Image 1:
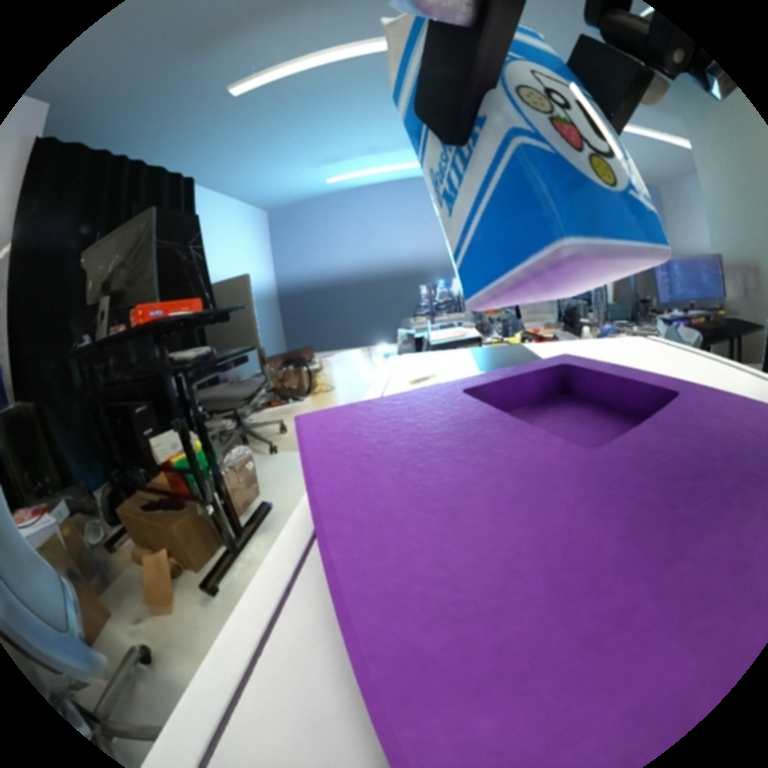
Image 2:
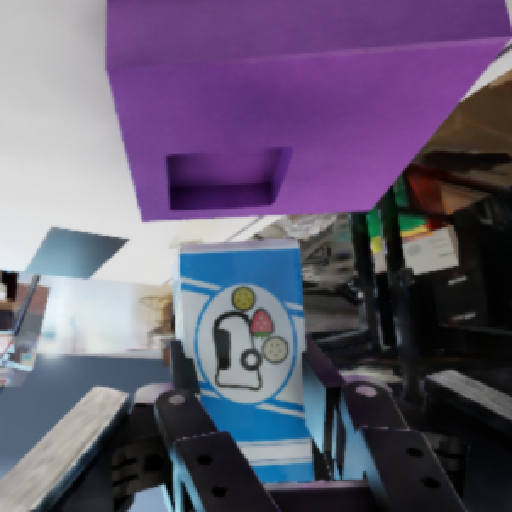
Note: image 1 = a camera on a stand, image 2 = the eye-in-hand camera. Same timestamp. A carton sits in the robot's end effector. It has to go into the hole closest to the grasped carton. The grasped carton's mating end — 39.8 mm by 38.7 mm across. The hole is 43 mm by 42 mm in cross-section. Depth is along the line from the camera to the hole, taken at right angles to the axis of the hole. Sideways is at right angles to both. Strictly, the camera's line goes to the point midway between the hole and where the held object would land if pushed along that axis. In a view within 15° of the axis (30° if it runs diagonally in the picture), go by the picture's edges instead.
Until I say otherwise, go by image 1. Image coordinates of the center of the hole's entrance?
(573, 391)
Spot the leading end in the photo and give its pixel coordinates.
(571, 284)
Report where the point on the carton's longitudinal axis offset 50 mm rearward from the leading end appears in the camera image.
(497, 115)
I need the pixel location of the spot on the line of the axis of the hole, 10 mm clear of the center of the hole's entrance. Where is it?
(574, 350)
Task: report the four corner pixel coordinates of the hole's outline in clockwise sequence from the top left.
(456, 390), (563, 362), (683, 392), (592, 453)
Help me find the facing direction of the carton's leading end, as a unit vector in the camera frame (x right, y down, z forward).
[0.23, 0.97, 0.02]
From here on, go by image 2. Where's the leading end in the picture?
(228, 247)
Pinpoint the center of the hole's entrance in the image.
(224, 183)
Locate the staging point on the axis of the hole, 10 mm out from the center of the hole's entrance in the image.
(226, 208)
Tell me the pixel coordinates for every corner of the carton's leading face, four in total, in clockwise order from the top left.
(179, 244), (300, 237), (267, 250), (171, 255)
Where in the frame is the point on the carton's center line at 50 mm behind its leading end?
(236, 389)
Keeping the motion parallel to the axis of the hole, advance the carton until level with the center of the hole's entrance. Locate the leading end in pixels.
(224, 183)
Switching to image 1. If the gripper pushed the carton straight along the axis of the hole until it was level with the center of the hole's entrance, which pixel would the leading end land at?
(573, 391)
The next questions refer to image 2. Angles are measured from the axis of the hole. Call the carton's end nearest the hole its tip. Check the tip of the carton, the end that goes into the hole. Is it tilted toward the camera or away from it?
Toward the camera
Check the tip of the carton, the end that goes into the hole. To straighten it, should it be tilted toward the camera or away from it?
Away from it
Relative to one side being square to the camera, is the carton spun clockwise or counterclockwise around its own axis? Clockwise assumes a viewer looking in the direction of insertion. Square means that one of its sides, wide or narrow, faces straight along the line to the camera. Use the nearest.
Clockwise
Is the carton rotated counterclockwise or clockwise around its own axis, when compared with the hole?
Clockwise
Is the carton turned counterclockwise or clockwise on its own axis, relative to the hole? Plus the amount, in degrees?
Clockwise, 5°
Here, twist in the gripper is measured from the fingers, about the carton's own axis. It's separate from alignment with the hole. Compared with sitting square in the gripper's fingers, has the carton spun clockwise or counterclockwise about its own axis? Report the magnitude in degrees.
Clockwise, 1°
